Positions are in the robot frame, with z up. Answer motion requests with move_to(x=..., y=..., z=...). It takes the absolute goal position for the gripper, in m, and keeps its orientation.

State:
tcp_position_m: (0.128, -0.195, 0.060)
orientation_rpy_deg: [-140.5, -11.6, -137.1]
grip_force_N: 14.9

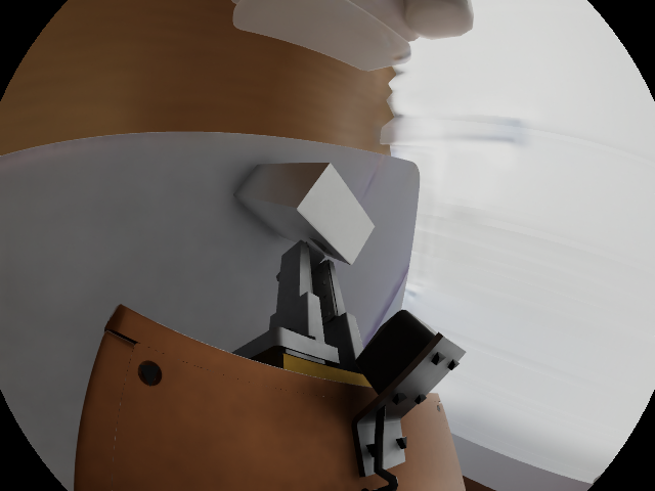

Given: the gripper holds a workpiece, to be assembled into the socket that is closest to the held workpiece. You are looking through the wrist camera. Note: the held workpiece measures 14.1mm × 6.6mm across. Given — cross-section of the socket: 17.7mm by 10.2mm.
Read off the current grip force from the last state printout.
14.9 N
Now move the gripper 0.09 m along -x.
move_to(x=0.038, y=-0.195, z=0.060)
